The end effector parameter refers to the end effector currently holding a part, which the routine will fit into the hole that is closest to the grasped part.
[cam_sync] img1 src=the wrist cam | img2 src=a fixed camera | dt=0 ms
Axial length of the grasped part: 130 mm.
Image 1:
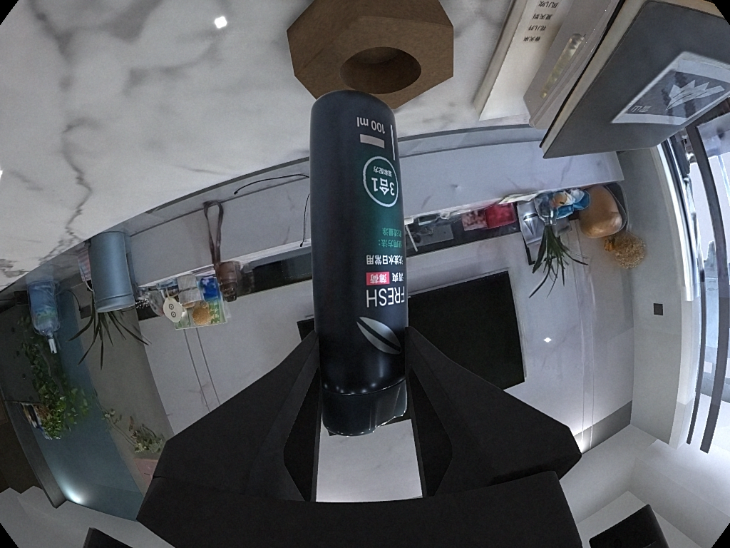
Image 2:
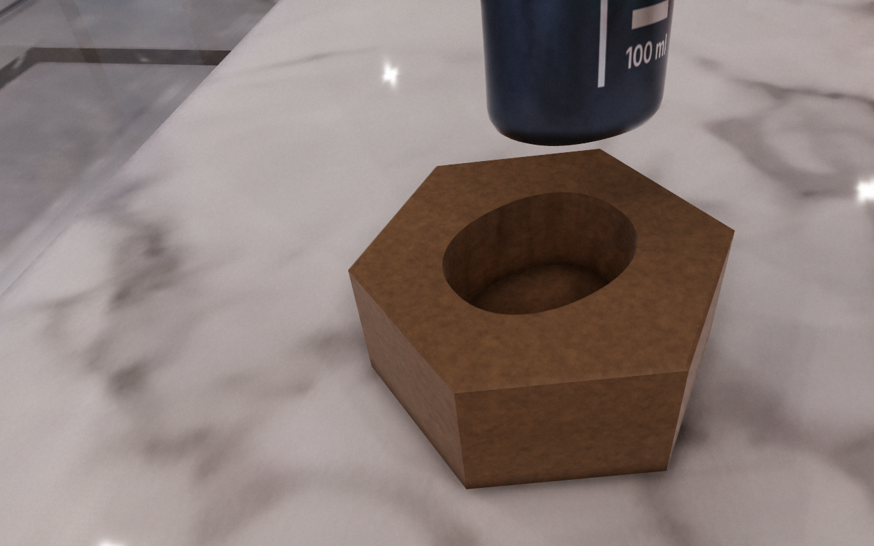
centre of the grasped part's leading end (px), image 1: (353, 107)
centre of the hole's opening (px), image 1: (382, 72)
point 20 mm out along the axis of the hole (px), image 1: (393, 106)
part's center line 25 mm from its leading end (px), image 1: (355, 159)
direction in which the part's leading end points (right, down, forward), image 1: [-0.04, -1.00, 0.00]
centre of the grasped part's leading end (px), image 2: (573, 121)
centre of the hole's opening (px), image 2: (539, 248)
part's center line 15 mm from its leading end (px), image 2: (577, 48)
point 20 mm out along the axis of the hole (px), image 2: (540, 169)
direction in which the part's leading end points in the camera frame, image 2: [0.05, 0.84, 0.53]
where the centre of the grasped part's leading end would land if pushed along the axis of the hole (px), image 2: (570, 198)
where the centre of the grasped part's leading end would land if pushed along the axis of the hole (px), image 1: (344, 73)
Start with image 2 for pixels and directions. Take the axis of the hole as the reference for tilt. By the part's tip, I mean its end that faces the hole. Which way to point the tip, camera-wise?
Away from the camera.
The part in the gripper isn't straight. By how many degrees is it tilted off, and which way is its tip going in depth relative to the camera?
10.5°, tip toward the camera
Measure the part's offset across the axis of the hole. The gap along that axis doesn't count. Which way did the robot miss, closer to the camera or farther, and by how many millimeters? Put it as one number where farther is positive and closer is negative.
+17.5 mm
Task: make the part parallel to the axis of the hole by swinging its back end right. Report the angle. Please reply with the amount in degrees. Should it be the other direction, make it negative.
-1.1
